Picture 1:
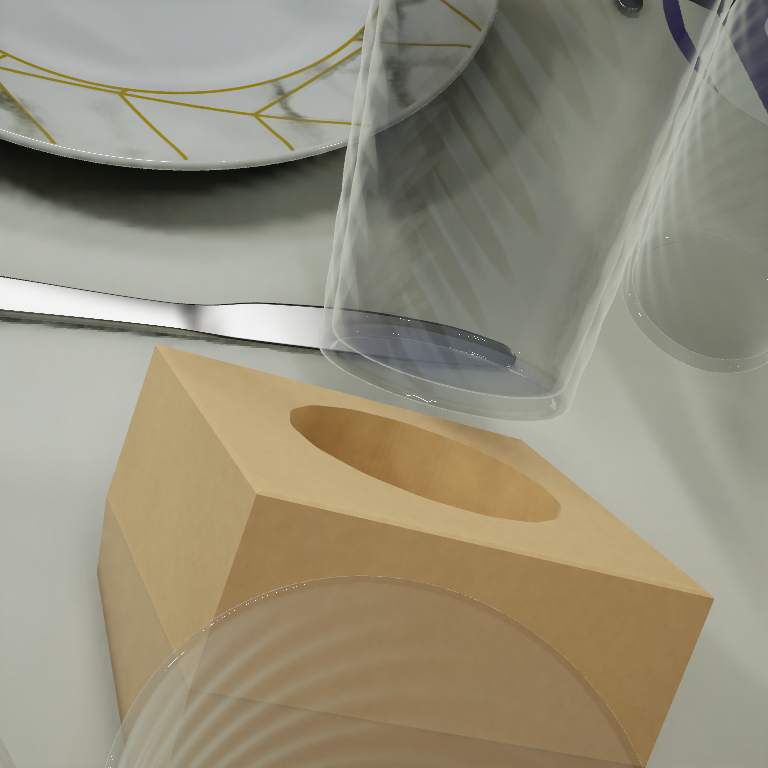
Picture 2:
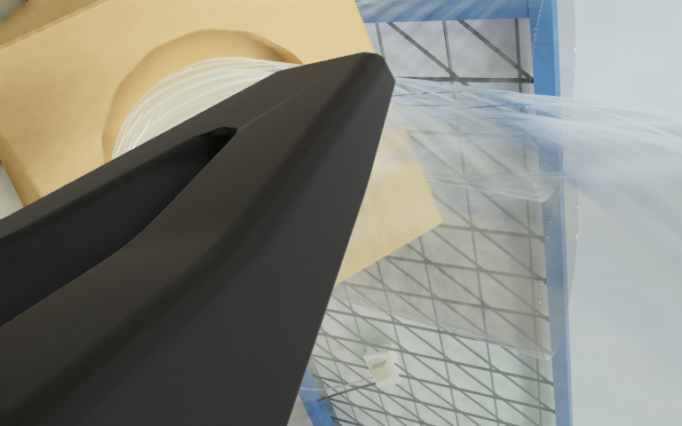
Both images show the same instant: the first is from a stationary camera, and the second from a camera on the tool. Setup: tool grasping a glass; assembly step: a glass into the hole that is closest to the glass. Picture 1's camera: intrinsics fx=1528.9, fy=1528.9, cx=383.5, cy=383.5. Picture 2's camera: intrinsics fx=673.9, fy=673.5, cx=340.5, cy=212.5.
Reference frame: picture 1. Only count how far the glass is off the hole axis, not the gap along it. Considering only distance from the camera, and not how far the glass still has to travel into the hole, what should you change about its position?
Move it closer to the camera
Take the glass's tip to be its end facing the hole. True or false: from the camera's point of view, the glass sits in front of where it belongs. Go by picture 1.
False
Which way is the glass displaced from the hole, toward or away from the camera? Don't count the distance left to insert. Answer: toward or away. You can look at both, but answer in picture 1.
away
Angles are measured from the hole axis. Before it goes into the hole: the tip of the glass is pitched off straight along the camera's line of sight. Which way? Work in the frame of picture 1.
Away from the lens
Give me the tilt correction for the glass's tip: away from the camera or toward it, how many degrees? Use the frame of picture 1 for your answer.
Toward the camera, 4°
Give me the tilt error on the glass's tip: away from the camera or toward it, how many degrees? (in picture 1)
Away from the camera, 4°
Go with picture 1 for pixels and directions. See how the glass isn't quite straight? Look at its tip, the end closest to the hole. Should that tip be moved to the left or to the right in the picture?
Left
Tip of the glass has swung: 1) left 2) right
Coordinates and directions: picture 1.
2
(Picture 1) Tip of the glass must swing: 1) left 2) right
1
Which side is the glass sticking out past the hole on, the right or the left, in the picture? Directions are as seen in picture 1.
left
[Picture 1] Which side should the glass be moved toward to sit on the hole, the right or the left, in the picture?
right
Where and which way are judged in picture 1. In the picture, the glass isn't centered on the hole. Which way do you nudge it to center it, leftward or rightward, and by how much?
Rightward, 2.8 mm
